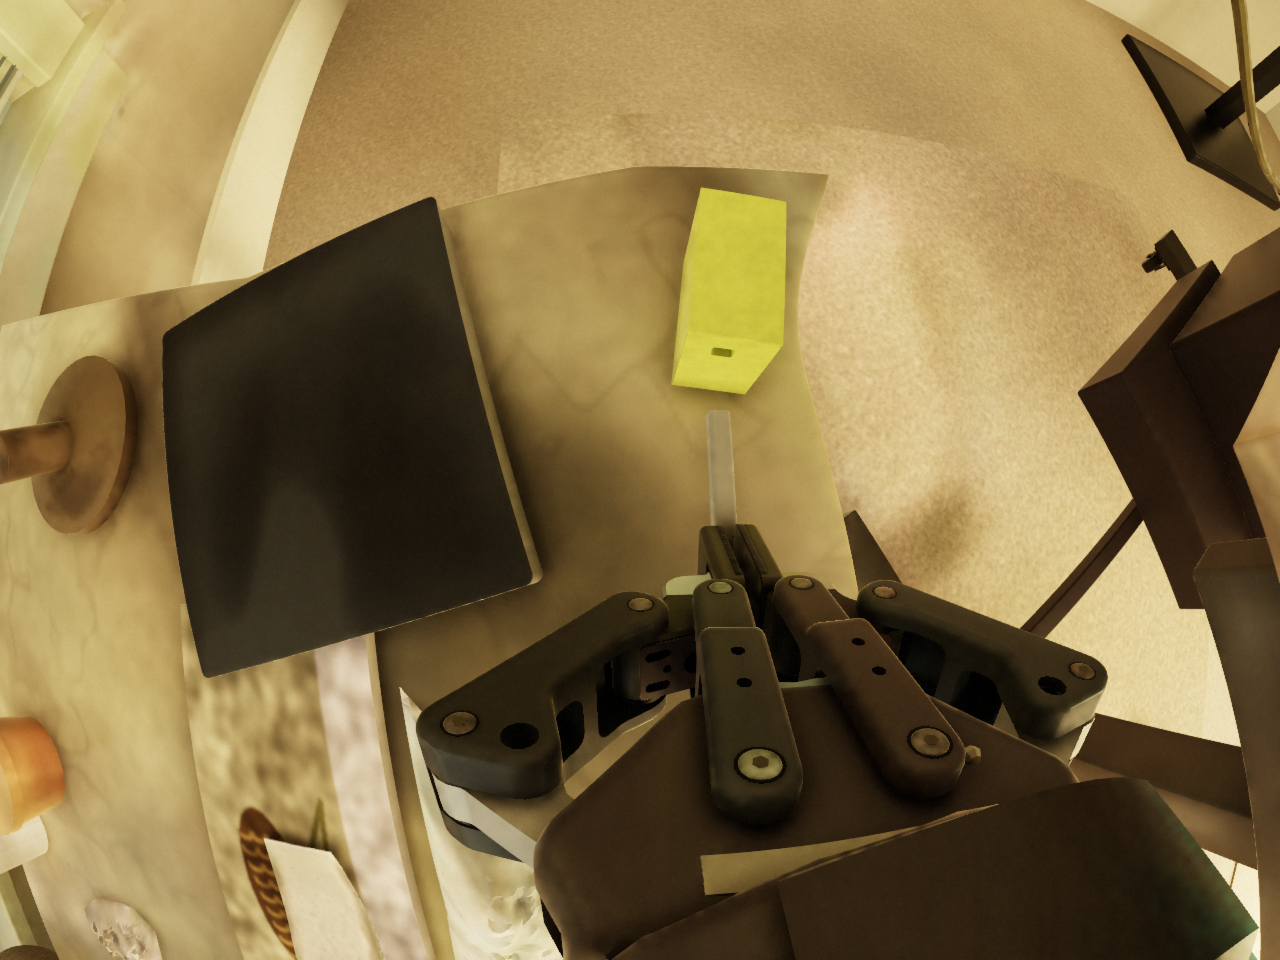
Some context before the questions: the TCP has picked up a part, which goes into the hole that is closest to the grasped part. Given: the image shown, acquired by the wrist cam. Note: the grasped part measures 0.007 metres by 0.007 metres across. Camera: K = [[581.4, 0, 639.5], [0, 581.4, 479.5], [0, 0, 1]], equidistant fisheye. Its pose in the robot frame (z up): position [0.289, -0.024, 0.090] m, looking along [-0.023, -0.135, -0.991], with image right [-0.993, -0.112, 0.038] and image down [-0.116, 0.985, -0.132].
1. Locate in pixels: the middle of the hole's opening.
[722, 352]

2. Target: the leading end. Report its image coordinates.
[717, 414]

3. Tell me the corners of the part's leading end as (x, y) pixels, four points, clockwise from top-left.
[708, 409], [730, 410], [725, 419], [704, 418]

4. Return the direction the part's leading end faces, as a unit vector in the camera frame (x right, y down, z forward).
[-0.01, -0.95, 0.30]

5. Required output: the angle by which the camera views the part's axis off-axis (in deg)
66

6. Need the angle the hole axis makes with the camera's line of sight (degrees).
69

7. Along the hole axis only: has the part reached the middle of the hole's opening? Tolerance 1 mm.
No

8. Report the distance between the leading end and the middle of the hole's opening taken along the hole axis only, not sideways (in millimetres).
23.1

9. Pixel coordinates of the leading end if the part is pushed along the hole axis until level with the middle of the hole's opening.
[722, 347]

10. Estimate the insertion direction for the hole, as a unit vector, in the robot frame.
[0.00, -1.00, 0.00]

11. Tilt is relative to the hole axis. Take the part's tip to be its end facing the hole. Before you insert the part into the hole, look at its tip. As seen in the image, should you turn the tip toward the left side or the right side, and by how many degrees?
The right side, 8 degrees

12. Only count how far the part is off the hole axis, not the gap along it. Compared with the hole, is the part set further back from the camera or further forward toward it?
Further forward

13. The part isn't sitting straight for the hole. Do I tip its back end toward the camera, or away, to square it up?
Away

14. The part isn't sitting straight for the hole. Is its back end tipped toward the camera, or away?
Toward

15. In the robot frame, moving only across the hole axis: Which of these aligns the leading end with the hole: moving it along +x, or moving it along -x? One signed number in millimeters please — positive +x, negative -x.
-0.6

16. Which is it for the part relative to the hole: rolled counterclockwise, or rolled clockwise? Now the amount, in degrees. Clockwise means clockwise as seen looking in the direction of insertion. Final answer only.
2° clockwise

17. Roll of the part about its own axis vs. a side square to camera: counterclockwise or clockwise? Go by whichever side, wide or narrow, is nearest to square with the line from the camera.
Clockwise

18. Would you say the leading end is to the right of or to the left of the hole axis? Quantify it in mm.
0.1 mm right
